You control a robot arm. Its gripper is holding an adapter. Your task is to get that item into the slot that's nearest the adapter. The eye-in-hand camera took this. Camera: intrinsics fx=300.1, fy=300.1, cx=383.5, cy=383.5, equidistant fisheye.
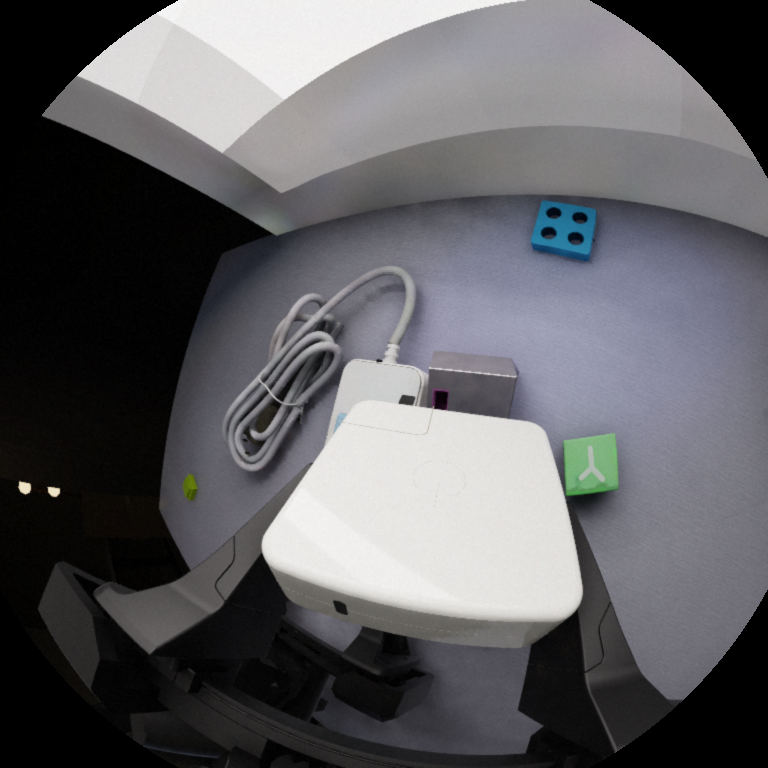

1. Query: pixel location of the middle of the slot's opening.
(439, 404)
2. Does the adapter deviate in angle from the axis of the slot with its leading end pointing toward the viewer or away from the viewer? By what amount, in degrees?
Away, 1°
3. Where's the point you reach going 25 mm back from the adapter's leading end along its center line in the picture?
(395, 441)
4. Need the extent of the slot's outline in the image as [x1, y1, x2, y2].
[432, 390, 448, 417]
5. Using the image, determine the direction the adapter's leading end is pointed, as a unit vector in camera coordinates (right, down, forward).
[0.26, -0.43, 0.87]
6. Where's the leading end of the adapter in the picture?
(408, 408)
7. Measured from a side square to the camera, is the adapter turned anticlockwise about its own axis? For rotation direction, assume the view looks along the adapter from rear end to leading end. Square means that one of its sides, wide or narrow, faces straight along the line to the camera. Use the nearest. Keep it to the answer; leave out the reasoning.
Yes
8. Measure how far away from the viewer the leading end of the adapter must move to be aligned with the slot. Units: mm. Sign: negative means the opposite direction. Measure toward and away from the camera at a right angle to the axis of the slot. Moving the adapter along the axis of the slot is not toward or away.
5.7
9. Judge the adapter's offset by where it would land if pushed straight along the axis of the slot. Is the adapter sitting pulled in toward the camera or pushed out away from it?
Pulled in toward the camera, 5.7 mm.
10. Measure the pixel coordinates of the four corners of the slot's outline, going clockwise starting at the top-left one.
(433, 390), (448, 391), (445, 417), (432, 415)
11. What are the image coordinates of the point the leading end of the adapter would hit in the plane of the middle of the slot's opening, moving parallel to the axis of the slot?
(416, 387)
